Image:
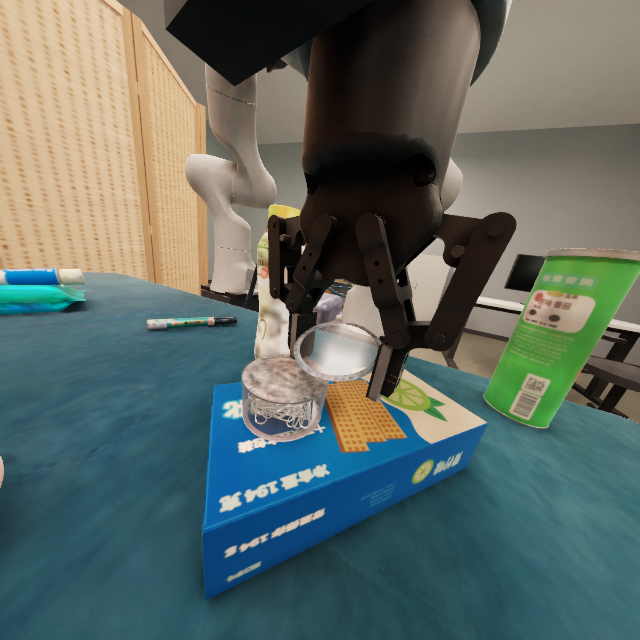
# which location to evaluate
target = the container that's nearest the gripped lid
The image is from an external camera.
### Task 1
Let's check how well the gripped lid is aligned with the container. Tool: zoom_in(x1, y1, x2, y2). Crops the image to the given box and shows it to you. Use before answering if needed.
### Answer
zoom_in(130, 230, 460, 560)
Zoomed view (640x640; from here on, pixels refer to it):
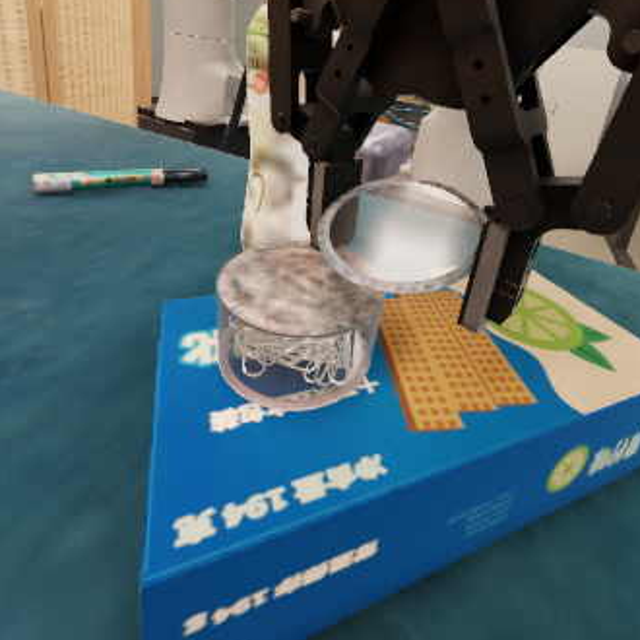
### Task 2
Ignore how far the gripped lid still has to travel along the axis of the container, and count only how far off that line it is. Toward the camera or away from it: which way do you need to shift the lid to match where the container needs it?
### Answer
Toward
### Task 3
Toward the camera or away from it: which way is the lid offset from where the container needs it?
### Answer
Away
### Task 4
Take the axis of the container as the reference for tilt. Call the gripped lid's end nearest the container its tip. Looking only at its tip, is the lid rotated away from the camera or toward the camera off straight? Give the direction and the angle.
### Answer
Away from the camera, 17°
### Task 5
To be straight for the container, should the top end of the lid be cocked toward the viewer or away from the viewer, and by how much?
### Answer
Away from the viewer, 17°
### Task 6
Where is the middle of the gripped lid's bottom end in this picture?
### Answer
(402, 236)
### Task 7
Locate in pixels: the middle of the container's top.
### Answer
(304, 278)
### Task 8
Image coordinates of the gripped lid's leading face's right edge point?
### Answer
(487, 237)
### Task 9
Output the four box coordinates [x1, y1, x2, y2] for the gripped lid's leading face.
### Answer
[320, 189, 488, 305]
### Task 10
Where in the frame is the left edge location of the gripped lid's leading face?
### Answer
(321, 235)
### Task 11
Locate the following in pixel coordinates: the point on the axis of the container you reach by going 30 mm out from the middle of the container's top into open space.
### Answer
(313, 199)
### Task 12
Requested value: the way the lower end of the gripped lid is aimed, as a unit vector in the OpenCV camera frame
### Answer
[0.06, 0.84, 0.54]
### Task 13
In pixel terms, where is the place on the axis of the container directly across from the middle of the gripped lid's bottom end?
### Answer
(309, 235)
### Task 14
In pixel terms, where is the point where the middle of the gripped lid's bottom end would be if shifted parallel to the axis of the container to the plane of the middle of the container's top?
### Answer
(395, 276)
